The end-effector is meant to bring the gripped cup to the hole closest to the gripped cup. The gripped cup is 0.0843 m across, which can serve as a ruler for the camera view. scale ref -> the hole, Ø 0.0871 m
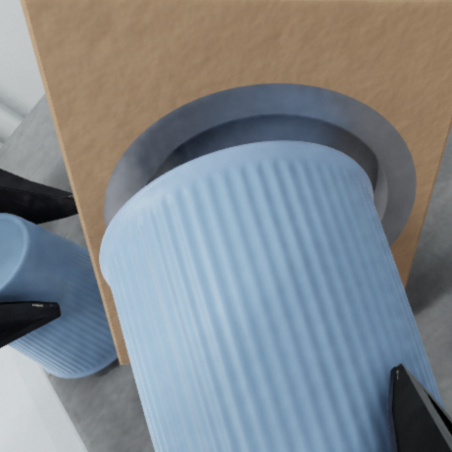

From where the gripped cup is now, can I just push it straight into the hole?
Not yet. Tilt the gripped cup's back end 8 degrees to the left and 10 degrees nearer to the camera, pivoting on its leading end. Move the gripped cup 8.5 mm to the right and 13.0 mm further from the camera. Then guide it straight in.
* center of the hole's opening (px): (269, 215)
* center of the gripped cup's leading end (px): (246, 235)
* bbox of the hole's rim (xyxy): [140, 114, 387, 292]
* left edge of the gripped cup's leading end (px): (105, 276)
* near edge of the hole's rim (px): (256, 115)
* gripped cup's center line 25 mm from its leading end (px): (268, 306)
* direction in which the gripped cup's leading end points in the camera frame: [-0.35, -0.73, 0.58]
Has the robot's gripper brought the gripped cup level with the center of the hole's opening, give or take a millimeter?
no
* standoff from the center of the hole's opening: 19.9 mm
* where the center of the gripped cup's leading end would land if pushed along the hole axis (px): (240, 192)
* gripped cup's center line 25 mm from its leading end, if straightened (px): (254, 301)
